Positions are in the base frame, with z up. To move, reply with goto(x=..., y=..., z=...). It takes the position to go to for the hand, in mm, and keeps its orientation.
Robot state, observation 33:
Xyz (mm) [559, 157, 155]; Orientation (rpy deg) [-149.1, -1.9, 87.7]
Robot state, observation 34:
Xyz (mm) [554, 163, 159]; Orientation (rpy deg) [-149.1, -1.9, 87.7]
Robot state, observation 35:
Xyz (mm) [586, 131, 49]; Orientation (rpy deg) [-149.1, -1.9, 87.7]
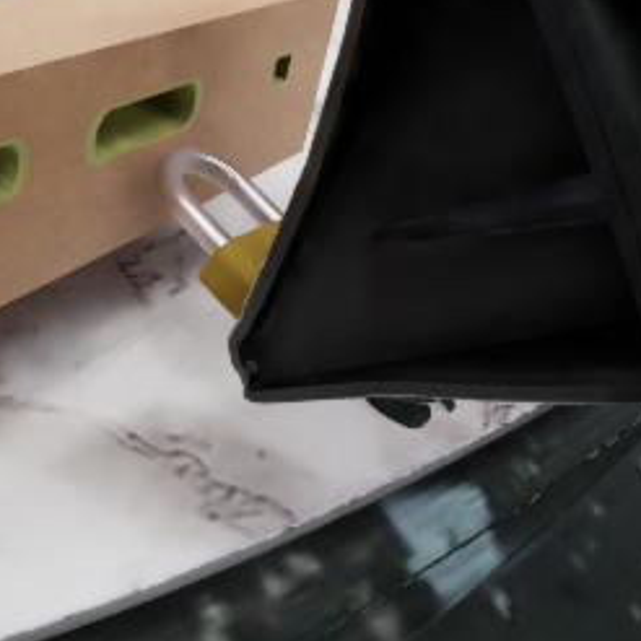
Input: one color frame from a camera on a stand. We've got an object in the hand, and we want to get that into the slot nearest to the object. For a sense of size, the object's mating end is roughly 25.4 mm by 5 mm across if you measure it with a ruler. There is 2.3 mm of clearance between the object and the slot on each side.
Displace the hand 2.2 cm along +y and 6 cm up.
goto(x=586, y=153, z=109)
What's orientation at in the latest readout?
[-149.1, -1.9, 87.7]
